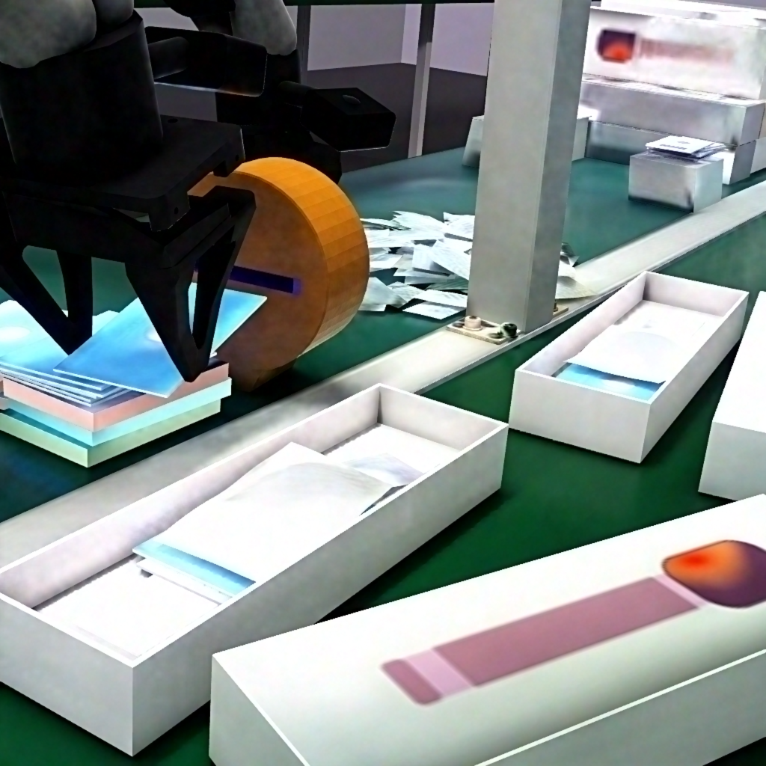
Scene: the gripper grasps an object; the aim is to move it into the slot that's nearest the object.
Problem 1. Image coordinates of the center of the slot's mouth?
(236, 273)

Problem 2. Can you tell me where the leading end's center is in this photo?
(213, 287)

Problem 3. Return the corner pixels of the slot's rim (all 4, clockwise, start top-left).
(182, 254), (293, 278), (292, 293), (182, 268)

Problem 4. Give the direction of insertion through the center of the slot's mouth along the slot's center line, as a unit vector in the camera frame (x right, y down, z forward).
[0.42, -0.30, 0.86]

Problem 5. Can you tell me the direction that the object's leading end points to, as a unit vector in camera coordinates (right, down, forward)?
[0.40, -0.53, 0.75]

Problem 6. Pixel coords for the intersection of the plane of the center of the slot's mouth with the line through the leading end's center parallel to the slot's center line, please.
(243, 274)

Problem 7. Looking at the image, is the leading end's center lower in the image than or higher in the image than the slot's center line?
Lower

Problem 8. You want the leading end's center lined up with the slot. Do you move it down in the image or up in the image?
Up

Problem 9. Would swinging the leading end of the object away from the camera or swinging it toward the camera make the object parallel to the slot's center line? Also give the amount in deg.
6 deg away

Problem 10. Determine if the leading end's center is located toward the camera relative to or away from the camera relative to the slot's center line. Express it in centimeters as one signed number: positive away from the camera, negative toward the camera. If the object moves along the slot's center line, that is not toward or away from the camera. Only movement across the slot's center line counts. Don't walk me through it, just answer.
-0.33

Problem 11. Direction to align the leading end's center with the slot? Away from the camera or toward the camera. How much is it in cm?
0.33 cm away

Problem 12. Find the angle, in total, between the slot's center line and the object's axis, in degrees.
14
